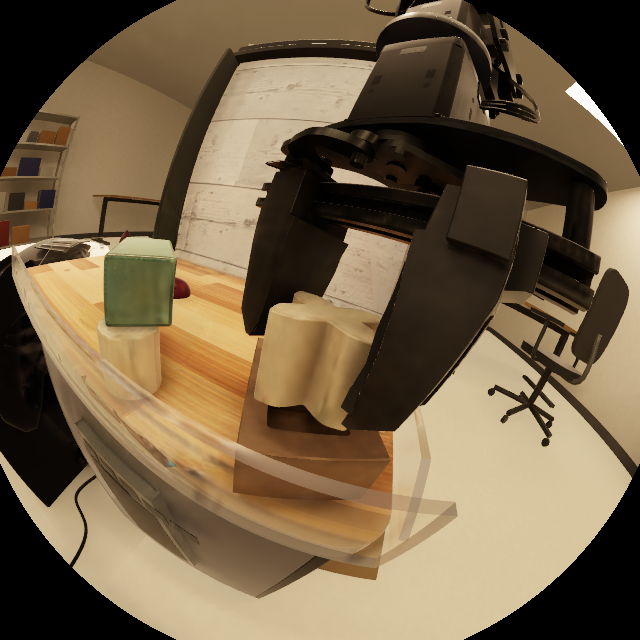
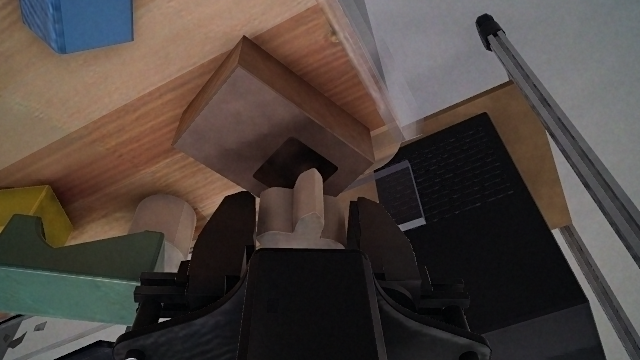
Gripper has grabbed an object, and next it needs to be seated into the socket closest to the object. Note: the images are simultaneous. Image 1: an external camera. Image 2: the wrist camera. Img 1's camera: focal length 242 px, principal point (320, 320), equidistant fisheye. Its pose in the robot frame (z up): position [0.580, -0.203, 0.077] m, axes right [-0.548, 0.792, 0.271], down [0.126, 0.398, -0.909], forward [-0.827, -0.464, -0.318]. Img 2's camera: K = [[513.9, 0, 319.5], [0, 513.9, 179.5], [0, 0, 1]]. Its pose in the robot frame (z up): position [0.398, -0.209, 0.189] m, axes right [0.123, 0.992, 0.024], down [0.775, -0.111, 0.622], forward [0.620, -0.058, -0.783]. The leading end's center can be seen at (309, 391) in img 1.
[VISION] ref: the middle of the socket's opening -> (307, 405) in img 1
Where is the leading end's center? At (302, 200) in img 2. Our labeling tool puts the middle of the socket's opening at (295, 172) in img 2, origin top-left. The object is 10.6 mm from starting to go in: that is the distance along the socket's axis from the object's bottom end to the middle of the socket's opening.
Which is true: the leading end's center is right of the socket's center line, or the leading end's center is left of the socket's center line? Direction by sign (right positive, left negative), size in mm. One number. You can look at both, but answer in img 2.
+3.1

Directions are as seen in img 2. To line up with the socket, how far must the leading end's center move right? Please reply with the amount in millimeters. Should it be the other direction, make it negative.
-3.1

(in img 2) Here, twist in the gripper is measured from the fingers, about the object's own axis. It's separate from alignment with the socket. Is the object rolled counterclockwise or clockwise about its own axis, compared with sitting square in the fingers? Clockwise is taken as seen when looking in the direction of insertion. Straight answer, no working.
counterclockwise

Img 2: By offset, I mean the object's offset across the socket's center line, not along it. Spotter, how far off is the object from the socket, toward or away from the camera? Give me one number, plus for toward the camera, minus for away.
-5.7 mm

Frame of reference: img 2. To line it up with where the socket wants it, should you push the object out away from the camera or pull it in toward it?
Pull in

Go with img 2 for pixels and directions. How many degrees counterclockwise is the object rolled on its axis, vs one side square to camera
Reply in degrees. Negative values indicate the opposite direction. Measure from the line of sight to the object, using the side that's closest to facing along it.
+31

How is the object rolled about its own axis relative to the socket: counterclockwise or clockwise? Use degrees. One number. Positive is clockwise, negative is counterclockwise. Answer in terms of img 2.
+20

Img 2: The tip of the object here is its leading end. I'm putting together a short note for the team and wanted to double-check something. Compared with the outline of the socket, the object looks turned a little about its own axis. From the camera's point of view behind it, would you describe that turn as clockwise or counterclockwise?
Clockwise
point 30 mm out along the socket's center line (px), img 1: (333, 324)
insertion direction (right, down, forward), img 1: [-0.27, 0.91, 0.32]
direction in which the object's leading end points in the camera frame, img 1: [-0.26, 0.91, 0.33]
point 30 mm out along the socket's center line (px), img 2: (294, 223)
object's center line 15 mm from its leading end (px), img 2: (302, 227)
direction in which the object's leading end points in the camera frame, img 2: [-0.02, -0.63, 0.78]
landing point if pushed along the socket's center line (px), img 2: (302, 183)
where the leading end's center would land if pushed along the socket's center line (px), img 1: (300, 417)
